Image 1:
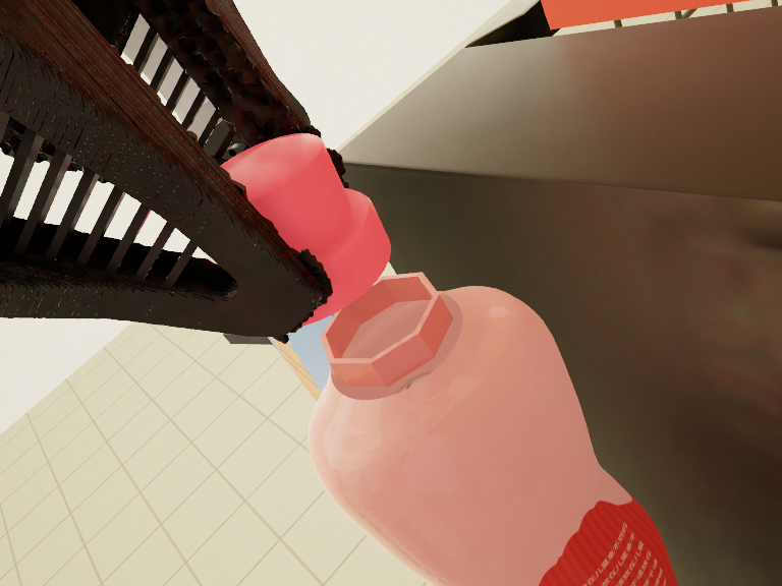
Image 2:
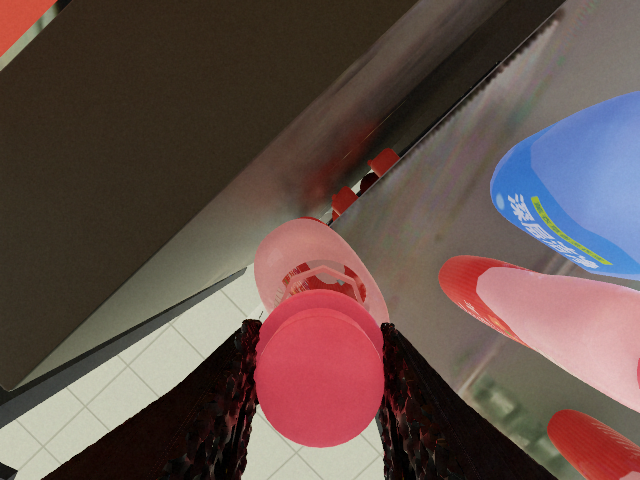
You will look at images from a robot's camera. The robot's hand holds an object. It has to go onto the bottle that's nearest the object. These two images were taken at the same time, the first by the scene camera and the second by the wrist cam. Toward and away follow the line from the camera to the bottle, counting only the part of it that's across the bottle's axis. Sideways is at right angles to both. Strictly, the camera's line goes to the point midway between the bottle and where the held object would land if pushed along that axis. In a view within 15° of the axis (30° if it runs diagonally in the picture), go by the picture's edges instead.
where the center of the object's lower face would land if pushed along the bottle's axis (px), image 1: (349, 324)
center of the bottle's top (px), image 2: (321, 312)
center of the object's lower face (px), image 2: (320, 352)
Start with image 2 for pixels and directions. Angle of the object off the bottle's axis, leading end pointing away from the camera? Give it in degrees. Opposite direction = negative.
7
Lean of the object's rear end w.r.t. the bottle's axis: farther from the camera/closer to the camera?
closer
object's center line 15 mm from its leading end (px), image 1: (282, 216)
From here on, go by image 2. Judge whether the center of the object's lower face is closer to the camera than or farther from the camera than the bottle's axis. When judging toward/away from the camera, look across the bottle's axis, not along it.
farther
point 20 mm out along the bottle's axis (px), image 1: (333, 249)
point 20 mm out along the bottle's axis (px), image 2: (322, 330)
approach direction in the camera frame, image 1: [0.46, 0.72, 0.53]
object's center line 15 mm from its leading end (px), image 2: (320, 366)
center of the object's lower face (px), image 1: (312, 273)
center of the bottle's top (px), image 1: (377, 315)
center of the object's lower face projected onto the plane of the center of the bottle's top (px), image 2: (320, 334)
